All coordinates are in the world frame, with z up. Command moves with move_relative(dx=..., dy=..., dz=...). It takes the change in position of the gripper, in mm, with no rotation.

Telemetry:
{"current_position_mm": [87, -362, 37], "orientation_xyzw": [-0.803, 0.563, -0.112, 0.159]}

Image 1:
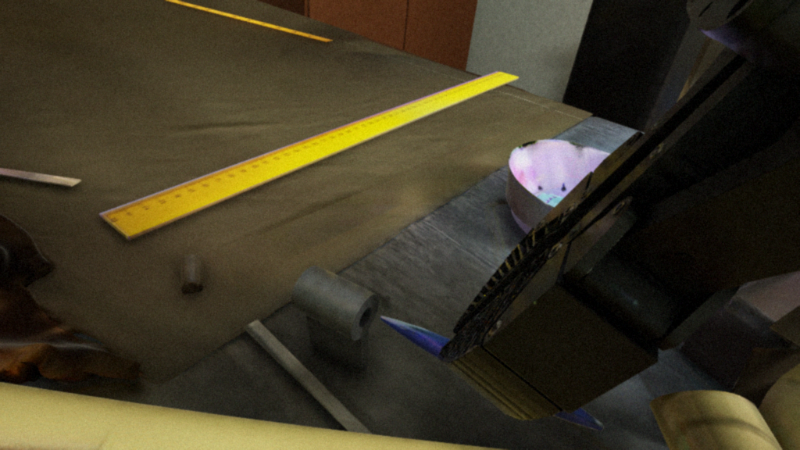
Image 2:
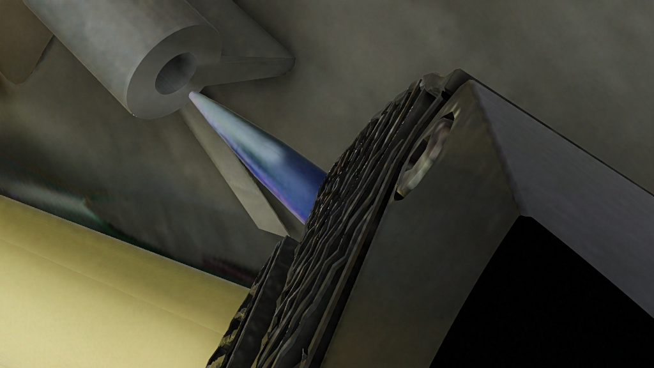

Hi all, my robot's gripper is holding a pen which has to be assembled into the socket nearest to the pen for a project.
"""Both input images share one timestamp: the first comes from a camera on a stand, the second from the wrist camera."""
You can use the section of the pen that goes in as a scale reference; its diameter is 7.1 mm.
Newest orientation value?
[-0.803, 0.563, -0.112, 0.159]
